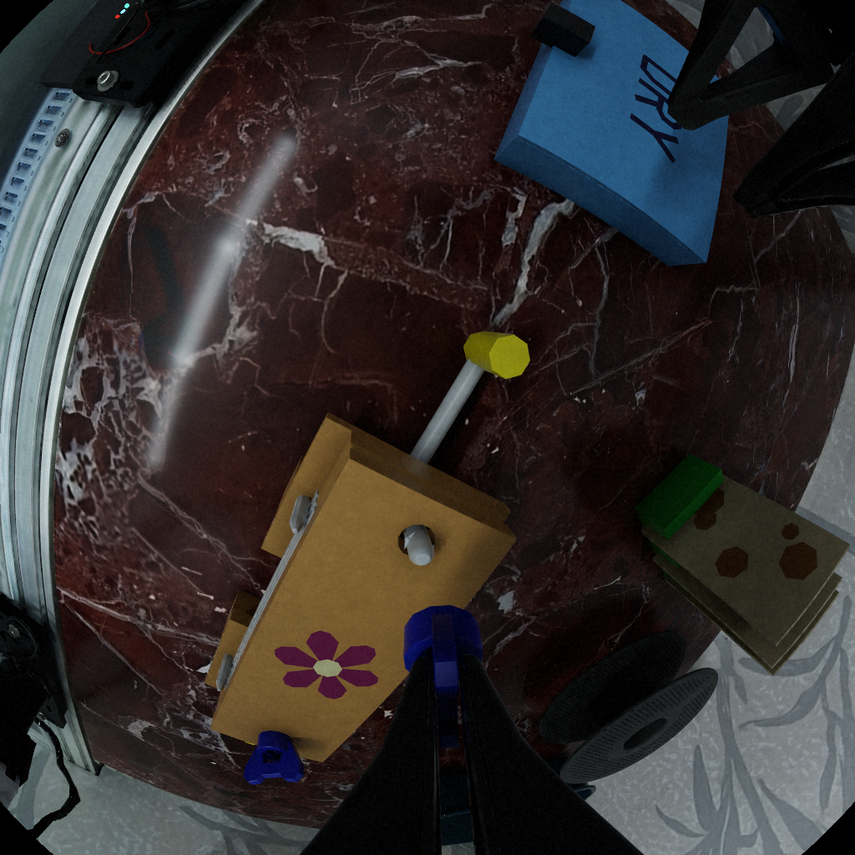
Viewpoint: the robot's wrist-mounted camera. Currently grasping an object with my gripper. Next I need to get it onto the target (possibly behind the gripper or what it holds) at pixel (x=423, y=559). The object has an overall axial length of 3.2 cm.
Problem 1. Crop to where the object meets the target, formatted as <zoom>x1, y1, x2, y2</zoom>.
<zoom>330, 490, 540, 700</zoom>
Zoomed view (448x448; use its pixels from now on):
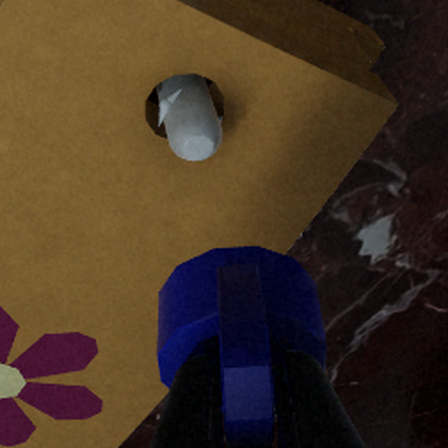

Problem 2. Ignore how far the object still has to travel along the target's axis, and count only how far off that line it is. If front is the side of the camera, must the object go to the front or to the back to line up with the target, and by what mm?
To the front, 4 mm.

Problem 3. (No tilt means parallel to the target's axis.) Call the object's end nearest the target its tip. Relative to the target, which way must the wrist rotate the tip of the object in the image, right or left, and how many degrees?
Left, 8 degrees

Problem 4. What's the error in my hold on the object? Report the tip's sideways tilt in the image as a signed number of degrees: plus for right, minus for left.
8°

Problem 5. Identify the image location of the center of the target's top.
[199, 148]

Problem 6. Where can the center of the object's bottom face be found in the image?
[237, 299]

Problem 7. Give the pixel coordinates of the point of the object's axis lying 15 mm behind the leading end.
[244, 382]

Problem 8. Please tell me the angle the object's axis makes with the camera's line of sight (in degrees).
46

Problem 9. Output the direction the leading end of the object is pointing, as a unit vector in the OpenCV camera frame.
[-0.02, -0.28, 0.96]

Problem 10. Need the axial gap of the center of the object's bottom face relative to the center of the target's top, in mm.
32

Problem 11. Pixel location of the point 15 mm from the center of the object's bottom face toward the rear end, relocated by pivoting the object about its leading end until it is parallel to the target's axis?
[262, 379]

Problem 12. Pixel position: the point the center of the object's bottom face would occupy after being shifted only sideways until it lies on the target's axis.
[238, 279]

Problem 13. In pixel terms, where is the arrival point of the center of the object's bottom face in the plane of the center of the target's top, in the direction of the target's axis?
[199, 166]
